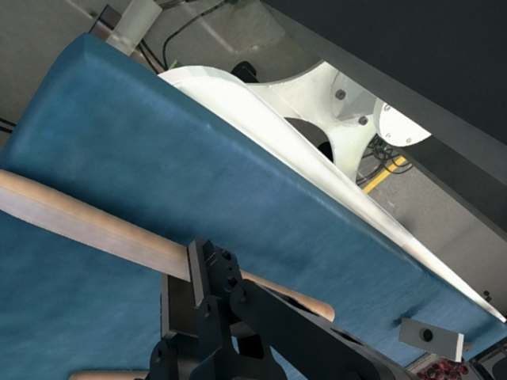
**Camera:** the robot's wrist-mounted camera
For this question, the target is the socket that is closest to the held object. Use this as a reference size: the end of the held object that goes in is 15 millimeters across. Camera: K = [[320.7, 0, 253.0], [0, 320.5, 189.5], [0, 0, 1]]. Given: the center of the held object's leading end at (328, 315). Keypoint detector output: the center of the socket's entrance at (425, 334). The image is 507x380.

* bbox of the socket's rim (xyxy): [418, 327, 432, 342]
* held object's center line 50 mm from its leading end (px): (281, 297)
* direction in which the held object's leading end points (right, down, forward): [0.70, 0.44, 0.56]
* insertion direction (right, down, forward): [0.64, 0.38, 0.67]
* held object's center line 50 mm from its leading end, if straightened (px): (287, 305)
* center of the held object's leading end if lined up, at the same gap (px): (330, 308)
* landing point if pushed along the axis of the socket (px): (424, 338)
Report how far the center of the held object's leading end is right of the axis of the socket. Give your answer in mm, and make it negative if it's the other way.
-3
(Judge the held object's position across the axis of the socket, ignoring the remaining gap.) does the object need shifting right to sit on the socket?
yes
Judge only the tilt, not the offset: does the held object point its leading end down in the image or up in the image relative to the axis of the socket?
down
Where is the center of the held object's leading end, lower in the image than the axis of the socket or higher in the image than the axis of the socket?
lower
